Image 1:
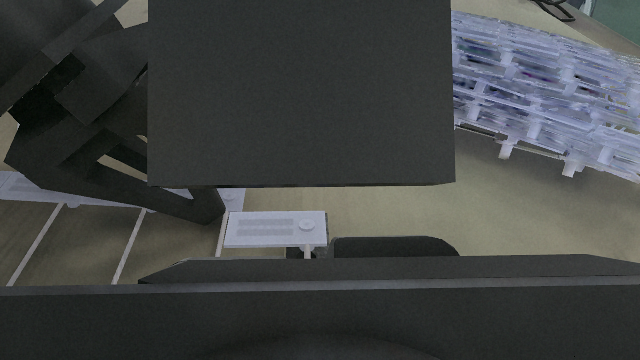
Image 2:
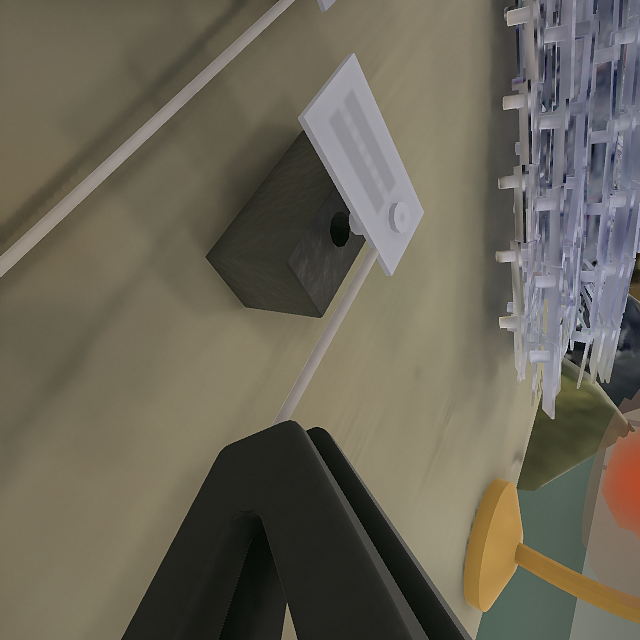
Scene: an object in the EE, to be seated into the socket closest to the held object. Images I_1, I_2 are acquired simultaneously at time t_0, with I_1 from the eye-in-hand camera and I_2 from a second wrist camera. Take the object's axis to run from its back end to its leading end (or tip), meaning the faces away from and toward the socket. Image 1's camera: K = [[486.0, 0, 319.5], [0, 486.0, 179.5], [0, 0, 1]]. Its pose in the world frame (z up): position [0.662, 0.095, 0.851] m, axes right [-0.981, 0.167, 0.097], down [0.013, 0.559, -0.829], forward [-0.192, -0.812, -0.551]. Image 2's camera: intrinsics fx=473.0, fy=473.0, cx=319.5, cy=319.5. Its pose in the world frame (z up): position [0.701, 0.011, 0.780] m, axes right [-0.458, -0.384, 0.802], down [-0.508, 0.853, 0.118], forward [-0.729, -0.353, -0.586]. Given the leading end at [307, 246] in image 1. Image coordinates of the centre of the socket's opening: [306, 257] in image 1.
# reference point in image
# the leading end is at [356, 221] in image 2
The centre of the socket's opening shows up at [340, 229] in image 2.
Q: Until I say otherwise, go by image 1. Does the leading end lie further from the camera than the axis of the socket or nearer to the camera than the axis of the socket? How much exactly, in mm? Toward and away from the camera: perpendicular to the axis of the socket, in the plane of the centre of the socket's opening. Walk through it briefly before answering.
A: Image 1: leading end at [307, 246], socket at [306, 257]
Image 2: leading end at [356, 221], socket at [340, 229]
Let g be the gap along the axis, d the offset away from image 1's camera, and s the offset to the right in image 1
s ≈ -0.2 mm
In image 1 it looks 4.2 mm out along the axis: 0.74 g + 0.68 d = 4.2
In image 2 it looks -1.9 mm across the axis (down is positive): -0.62 d + 0.79 s = -1.9
Solving: g = 3.1 mm, d = 2.8 mm
Answer: 2.8 mm further
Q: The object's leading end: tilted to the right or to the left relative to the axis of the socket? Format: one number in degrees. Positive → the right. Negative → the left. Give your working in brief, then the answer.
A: Leading end at [307, 246]
10 mm back along its center line: [306, 227]
If it were straight, that would be at [309, 227]
The difference has a component of 2.3 px to the left
At about 2.56 px/mm, that's 2.3 / 2.56 = 0.9 mm
Its back end leans asin(0.9 / 10) = 5° that way, so its leading end points to the right
Answer: 5
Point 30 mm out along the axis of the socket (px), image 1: [313, 196]
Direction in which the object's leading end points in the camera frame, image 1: [-0.01, 0.83, 0.56]
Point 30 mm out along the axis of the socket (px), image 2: [468, 230]
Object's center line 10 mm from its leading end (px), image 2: [394, 218]
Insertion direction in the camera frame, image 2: [-0.80, -0.12, 0.59]
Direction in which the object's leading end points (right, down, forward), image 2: [-0.76, -0.06, 0.64]
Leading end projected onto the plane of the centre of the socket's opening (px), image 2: [345, 221]
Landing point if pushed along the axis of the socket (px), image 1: [306, 252]
